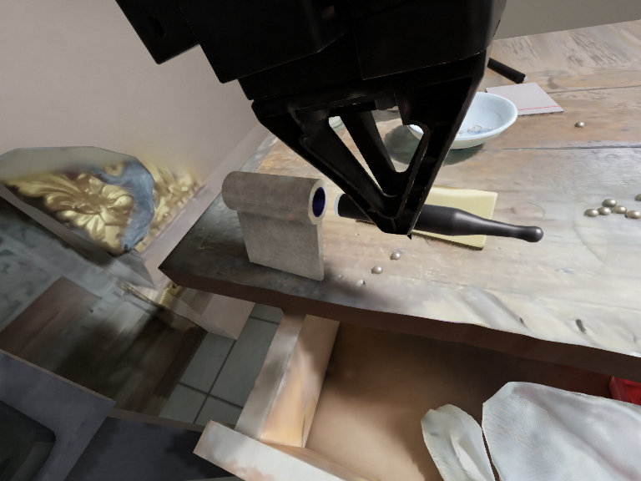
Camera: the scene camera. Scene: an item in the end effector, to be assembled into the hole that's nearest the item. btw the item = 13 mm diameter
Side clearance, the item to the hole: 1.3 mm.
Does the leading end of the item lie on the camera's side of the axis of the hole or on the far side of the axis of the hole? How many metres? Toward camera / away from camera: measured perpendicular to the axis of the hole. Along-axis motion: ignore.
Camera's side, 0.0006 m

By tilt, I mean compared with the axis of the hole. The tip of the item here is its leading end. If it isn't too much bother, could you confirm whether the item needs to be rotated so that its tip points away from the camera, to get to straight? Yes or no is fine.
No

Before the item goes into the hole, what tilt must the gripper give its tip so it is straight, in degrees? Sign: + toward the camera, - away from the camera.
+5°

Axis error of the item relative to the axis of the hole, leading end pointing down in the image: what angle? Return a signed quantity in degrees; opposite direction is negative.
-1

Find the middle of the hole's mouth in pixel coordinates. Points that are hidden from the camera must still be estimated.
(319, 202)

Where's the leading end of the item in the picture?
(337, 204)

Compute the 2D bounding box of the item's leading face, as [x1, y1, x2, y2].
[332, 193, 342, 215]

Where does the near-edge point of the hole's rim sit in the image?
(313, 201)

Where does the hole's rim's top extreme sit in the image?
(321, 188)

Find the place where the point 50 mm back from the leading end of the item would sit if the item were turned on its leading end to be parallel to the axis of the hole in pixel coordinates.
(435, 217)

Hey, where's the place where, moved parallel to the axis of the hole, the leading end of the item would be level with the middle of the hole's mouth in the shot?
(318, 201)
